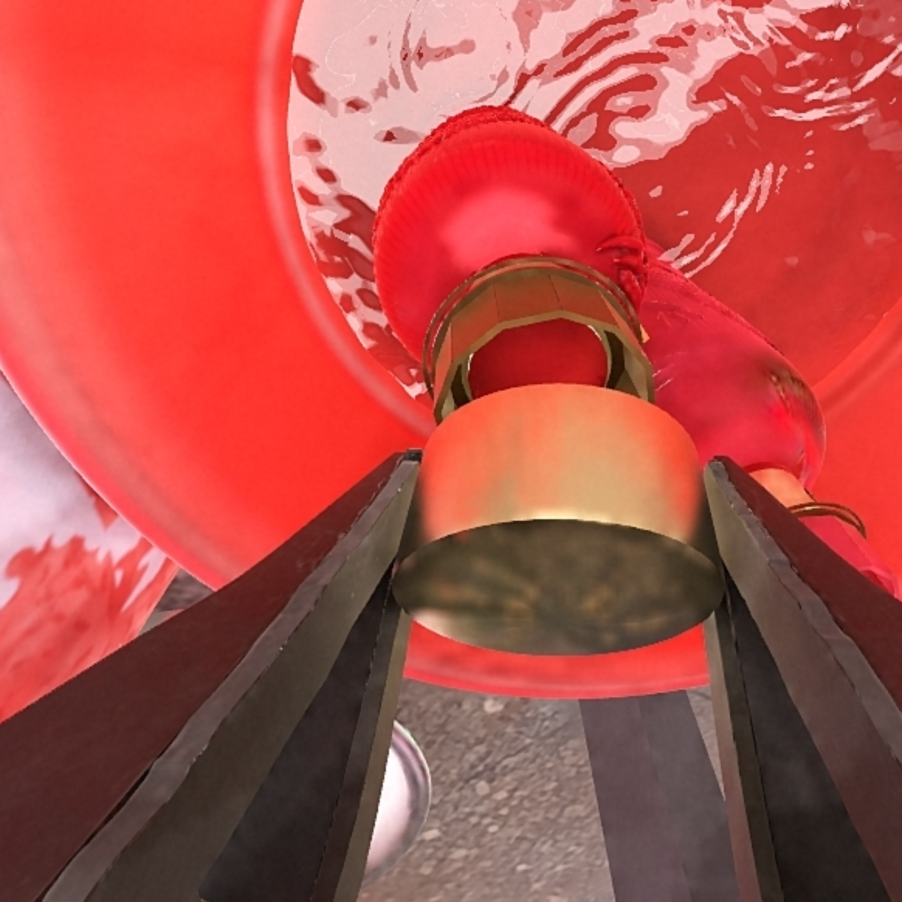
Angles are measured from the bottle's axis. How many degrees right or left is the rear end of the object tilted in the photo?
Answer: 13° left.
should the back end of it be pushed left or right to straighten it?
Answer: right
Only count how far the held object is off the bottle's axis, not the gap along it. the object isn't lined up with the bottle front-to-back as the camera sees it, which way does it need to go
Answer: forward, toward the camera
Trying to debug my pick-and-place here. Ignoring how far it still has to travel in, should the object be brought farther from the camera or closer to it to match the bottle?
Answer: Closer
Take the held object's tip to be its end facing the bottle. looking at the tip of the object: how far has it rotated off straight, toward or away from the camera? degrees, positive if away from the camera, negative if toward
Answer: -15°
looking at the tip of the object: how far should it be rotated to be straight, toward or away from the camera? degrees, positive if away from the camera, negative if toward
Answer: +15°
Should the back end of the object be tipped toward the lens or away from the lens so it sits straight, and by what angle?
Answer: Toward the lens, 15°
